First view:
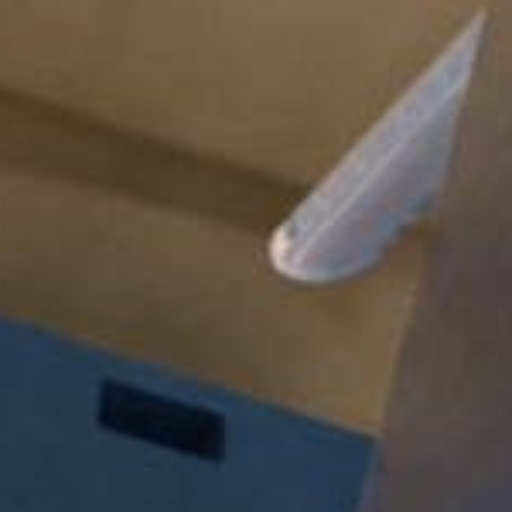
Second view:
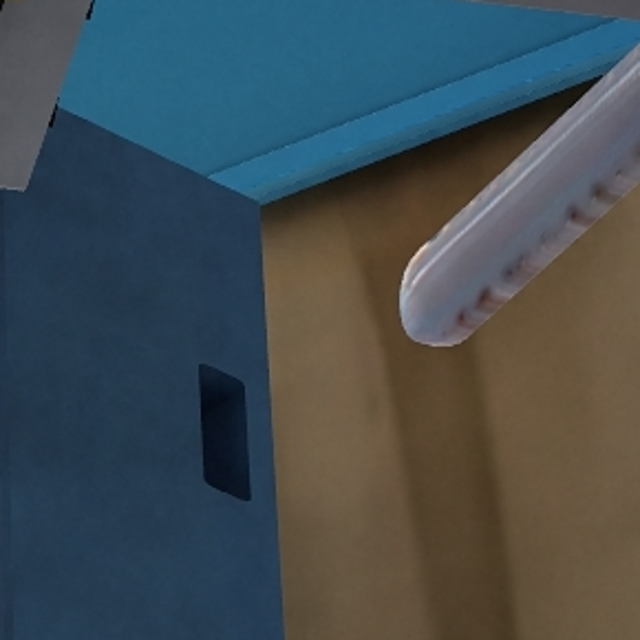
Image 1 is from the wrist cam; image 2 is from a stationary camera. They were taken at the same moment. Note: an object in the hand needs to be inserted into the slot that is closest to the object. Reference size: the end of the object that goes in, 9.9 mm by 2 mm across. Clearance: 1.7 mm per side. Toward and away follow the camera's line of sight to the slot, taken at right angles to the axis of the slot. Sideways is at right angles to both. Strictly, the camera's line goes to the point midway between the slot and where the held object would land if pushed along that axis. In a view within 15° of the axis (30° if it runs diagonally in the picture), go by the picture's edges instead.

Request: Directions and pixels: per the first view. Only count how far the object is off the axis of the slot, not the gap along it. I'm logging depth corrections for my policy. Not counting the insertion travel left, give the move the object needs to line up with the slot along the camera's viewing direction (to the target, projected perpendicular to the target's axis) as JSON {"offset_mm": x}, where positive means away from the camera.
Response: {"offset_mm": -1.5}

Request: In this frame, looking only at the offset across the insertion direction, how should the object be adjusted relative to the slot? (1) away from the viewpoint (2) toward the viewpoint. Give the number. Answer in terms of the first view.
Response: 2

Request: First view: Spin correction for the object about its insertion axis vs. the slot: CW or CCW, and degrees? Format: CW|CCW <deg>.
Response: CW 8

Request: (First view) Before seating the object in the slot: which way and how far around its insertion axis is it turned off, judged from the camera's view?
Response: counterclockwise 8°

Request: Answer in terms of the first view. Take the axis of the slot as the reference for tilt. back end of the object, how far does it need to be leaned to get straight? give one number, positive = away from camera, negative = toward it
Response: +6°
